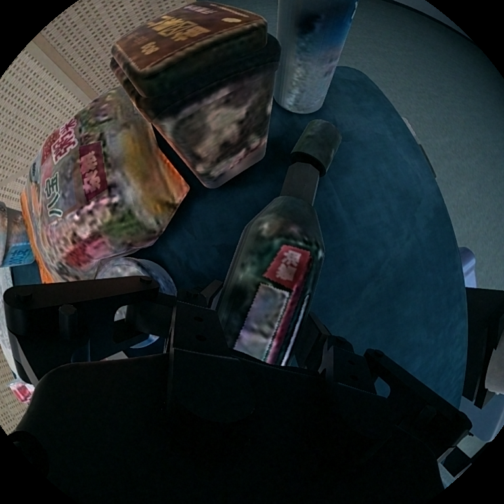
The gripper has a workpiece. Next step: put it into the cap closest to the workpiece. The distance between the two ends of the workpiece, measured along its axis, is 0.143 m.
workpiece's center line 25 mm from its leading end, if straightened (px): (288,202)
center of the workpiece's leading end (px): (304,172)
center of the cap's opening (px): (307,164)
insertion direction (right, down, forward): [0.48, -0.87, 0.03]

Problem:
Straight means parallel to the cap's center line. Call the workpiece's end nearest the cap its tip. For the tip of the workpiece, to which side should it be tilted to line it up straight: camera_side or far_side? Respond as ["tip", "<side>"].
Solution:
["tip", "camera_side"]

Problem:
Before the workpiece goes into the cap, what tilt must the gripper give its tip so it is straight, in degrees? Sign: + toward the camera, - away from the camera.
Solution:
+10°
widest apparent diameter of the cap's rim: 35 px
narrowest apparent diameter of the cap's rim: 17 px

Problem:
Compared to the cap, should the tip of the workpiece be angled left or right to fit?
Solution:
Right.
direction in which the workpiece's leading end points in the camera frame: [0.32, -0.92, 0.21]
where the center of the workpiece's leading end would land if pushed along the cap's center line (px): (307,166)
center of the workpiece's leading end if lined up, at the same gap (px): (304,170)

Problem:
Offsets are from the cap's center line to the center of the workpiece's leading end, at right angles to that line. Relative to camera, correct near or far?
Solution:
Near

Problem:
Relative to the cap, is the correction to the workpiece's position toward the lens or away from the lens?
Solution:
Toward the lens
